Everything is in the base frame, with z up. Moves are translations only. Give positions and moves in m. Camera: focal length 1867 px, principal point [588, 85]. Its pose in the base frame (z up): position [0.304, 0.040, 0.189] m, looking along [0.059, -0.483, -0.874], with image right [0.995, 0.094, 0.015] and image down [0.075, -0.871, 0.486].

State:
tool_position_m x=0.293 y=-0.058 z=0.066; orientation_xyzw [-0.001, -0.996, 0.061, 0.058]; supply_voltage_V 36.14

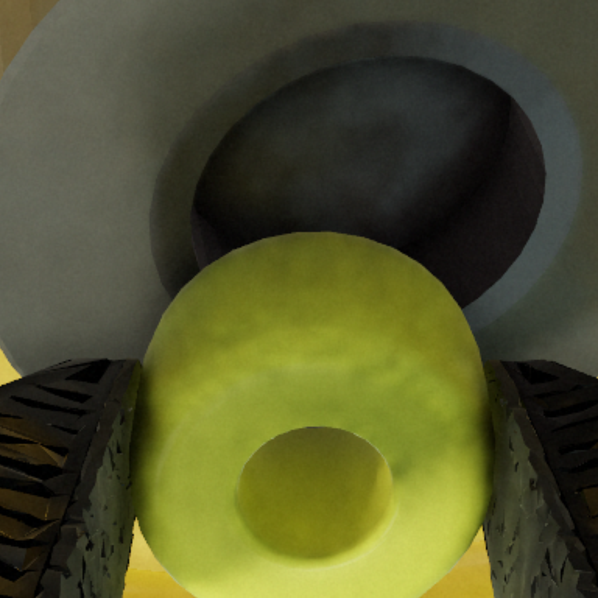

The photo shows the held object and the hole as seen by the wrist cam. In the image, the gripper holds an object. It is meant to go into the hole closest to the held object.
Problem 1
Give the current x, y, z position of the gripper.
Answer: x=0.293 y=-0.058 z=0.066

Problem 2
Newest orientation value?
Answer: [-0.001, -0.996, 0.061, 0.058]
